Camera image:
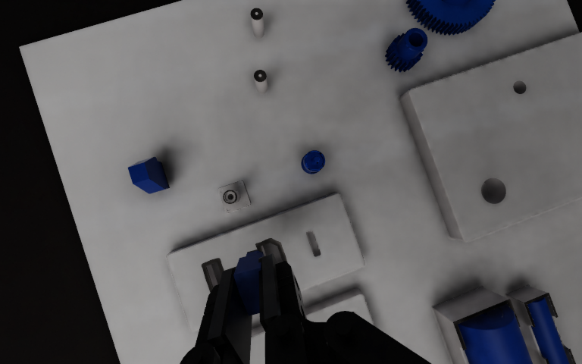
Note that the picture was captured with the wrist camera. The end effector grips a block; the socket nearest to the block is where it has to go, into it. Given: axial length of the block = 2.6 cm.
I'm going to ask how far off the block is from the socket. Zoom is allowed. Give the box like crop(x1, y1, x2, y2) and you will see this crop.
crop(230, 210, 330, 310)
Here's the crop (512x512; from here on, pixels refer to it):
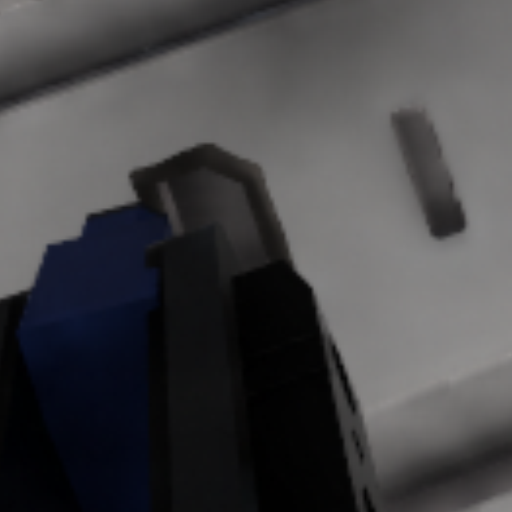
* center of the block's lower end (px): (143, 275)
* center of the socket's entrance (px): (218, 243)
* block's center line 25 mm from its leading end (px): (120, 413)
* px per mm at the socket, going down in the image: 8.2
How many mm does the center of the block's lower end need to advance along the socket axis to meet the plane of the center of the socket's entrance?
Unclear when looking along the axis: about 17 to 34 mm. A side view would help.
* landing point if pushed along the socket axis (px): (157, 228)
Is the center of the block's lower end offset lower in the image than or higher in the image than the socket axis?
higher
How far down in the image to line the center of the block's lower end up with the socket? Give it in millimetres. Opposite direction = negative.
+2.0
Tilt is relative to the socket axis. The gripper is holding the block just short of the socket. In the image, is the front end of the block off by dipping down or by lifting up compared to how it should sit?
up
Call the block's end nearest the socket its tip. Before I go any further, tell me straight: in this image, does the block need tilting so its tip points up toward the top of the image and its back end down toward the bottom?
No
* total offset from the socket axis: 7.8 mm
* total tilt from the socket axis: 12°
